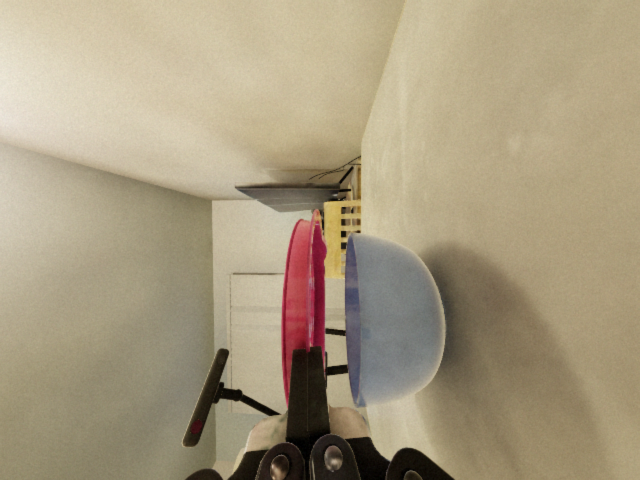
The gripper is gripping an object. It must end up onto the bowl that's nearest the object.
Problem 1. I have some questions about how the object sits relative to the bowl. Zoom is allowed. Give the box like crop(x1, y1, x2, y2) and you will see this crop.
crop(160, 90, 550, 480)
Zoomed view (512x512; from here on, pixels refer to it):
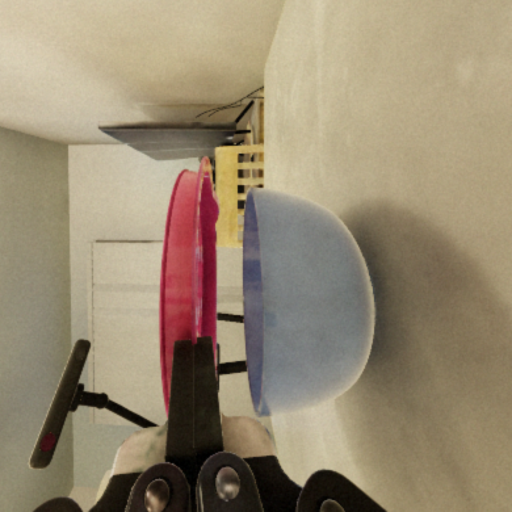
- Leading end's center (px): (219, 283)
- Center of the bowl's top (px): (248, 286)
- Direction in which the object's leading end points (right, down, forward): [1.00, -0.03, -0.07]
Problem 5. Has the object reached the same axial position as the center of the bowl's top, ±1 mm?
No
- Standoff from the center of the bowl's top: 21.4 mm
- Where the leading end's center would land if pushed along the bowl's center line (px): (250, 283)
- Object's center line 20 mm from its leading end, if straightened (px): (191, 282)
